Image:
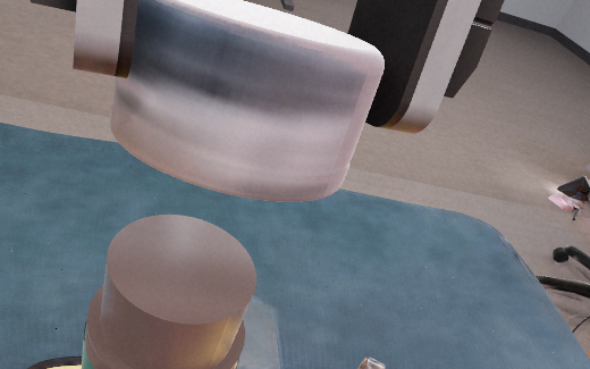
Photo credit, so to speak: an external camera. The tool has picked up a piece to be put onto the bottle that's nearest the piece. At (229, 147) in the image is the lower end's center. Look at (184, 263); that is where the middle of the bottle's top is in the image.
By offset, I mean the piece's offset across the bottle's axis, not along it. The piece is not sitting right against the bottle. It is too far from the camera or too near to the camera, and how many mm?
Too near to the camera, by 1.3 mm.

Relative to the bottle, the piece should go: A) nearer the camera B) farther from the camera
B

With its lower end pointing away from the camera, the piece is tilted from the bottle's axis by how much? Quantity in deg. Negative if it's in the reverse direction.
-11

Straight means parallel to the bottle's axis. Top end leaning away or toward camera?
away

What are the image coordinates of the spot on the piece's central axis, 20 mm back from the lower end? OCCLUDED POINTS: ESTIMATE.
(261, 18)

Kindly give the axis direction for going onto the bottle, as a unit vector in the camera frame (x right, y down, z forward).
[-0.26, 0.70, 0.67]

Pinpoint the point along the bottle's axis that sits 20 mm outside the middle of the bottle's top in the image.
(205, 186)

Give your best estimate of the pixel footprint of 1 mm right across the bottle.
4.8

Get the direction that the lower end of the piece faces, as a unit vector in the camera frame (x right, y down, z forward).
[-0.24, 0.82, 0.51]

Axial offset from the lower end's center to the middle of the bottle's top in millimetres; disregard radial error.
29.9 mm

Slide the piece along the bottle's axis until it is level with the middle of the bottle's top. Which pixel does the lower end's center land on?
(192, 270)

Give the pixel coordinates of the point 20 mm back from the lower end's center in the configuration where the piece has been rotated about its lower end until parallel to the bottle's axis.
(265, 26)
